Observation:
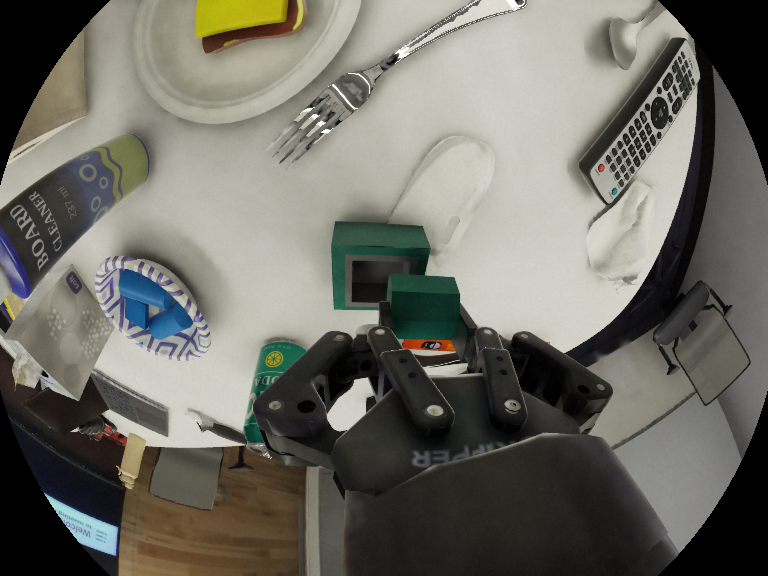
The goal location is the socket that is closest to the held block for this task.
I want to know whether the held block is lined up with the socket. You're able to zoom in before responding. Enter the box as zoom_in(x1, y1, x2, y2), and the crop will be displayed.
zoom_in(300, 150, 540, 390)
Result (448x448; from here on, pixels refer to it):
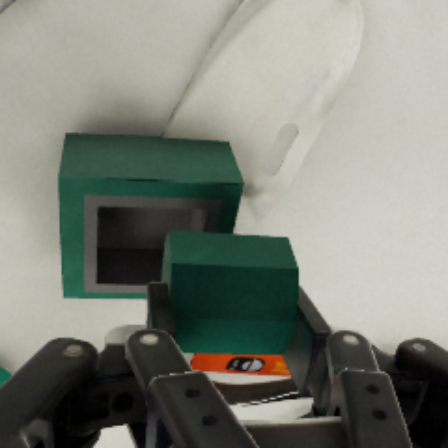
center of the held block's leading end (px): (217, 257)
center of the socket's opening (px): (148, 249)
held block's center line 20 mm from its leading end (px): (224, 295)
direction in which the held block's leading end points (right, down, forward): [-0.02, -0.64, 0.77]
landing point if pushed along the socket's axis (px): (212, 233)
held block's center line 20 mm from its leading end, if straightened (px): (227, 296)
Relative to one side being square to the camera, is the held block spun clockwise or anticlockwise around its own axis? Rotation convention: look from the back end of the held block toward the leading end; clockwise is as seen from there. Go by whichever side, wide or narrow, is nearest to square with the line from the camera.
clockwise
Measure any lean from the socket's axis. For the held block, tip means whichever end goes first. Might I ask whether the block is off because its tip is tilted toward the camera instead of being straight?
No
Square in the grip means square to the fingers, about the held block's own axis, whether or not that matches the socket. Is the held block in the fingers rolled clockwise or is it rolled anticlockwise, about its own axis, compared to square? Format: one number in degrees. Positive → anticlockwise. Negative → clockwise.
-1
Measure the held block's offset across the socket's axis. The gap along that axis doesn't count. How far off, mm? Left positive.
-25 mm
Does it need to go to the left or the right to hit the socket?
left
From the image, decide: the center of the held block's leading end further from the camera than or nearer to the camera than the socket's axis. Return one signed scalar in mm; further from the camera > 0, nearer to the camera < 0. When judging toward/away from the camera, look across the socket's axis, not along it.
-2
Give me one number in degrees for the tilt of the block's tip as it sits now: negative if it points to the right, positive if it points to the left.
-3°
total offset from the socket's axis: 25 mm
